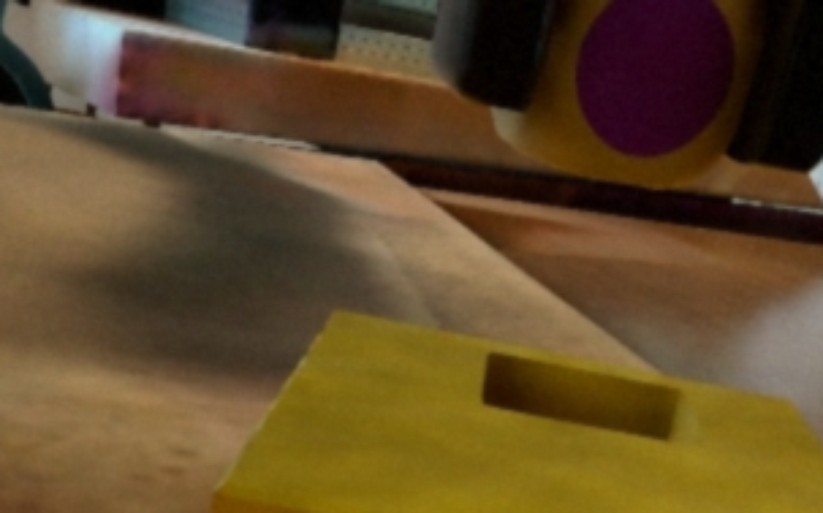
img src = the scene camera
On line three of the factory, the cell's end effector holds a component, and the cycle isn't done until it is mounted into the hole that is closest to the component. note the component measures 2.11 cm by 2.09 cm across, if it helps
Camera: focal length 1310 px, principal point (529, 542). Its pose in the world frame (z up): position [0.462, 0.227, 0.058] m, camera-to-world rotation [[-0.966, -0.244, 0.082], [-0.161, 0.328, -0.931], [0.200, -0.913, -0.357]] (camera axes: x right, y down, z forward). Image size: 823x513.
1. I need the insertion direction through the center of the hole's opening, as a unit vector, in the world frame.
[0.00, 0.00, -1.00]
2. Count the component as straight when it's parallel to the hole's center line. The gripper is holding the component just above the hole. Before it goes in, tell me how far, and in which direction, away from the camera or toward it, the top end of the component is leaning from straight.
8 degrees, toward the camera
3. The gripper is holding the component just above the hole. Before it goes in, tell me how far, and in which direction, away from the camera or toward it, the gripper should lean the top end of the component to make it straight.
8 degrees, away from the camera
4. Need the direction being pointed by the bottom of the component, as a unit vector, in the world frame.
[0.05, -0.13, -0.99]
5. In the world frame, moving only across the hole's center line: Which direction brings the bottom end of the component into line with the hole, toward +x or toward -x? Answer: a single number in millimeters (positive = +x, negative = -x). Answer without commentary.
-5.3
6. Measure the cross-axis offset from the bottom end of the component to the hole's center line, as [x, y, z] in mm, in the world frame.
[-5.3, 5.3, 0.0]
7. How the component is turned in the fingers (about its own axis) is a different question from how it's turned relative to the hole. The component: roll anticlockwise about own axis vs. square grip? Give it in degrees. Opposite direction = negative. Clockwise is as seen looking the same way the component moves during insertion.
6
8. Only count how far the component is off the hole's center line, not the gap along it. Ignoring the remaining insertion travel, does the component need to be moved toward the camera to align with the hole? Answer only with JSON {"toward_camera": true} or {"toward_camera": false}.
{"toward_camera": true}
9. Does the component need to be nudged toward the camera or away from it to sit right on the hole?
Toward it
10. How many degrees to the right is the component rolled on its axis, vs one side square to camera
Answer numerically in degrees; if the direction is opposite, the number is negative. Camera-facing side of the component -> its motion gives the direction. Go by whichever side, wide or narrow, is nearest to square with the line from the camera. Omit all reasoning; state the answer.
19
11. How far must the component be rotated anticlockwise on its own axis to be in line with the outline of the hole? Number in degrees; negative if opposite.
-15
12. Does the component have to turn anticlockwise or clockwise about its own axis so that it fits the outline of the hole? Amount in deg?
15° clockwise
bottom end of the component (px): (594, 156)
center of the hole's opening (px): (590, 396)
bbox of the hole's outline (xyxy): [480, 350, 710, 449]
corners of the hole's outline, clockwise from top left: (486, 350), (683, 389), (710, 449), (480, 404)
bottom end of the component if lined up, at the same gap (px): (641, 172)
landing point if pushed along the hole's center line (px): (548, 373)
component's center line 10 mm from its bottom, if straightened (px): (616, 52)
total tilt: 8°
